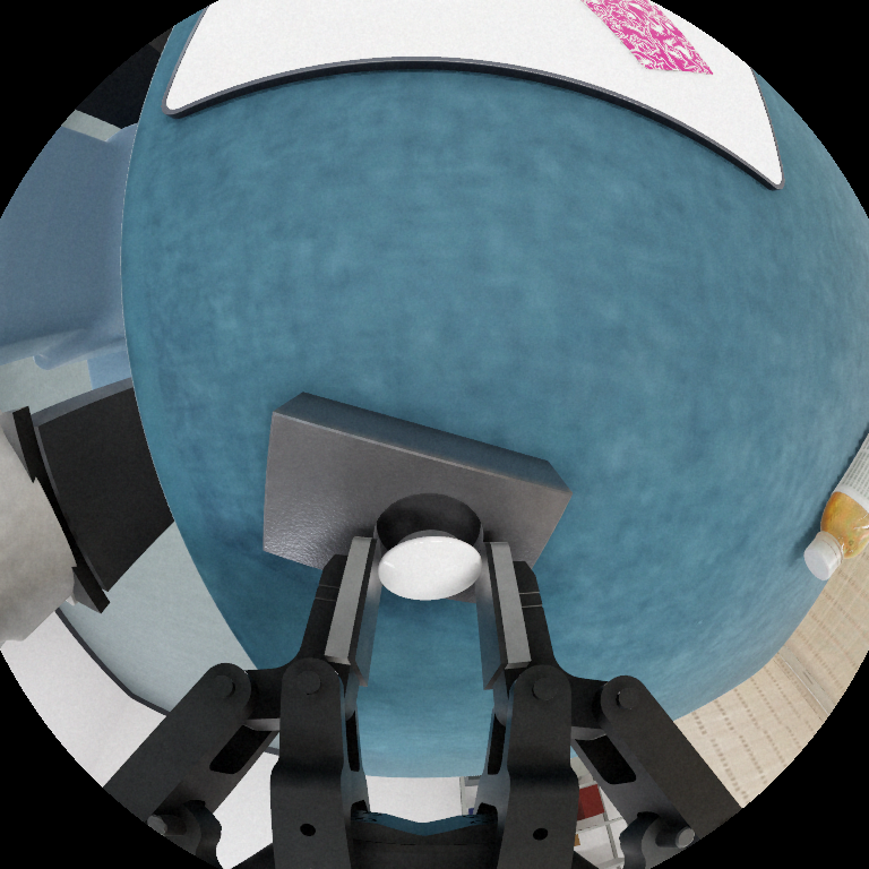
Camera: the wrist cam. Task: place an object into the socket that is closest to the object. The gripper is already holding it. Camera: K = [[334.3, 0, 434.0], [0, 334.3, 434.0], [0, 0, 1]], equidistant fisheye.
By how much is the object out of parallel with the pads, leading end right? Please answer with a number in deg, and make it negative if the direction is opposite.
-6
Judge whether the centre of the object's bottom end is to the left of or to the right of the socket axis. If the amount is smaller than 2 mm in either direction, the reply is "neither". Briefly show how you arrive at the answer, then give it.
Leading end at (428, 552), socket at (428, 540)
Gap along the axis ≈ 4.8 mm
Pushed straight in, it lands at (428, 542)
Its miss has a component of 0.2 px left
Scale that way ≈ 3.34 px/mm
Offset = 0.2 / 3.34 = 0.1 mm
Answer: neither
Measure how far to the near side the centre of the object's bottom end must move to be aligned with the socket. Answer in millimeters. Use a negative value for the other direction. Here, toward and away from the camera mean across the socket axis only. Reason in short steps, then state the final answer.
Leading end at (428, 552), socket at (428, 540)
Gap along the axis ≈ 4.8 mm
Pushed straight in, it lands at (428, 542)
Its miss has a component of 1.5 px to the far side
Scale that way ≈ 2.59 px/mm
Offset = 1.5 / 2.59 = 0.6 mm
Answer: 0.6
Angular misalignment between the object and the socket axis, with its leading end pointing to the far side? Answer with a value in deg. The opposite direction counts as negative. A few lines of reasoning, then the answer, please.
Leading end at (428, 552)
10 mm back along its center line: (431, 580)
If it were straight, that would be at (428, 575)
The difference has a component of 4.9 px to the far side
At about 2.61 px/mm, that's 4.9 / 2.61 = 1.9 mm
Its rear end leans asin(1.9 / 10) = 11° that way, so its leading end points to the near side
Answer: -11
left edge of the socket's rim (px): (373, 539)
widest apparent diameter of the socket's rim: 110 px
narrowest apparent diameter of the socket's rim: 85 px
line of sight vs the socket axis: 38 degrees
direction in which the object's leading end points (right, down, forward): [-0.09, -0.51, 0.86]
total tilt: 12 degrees
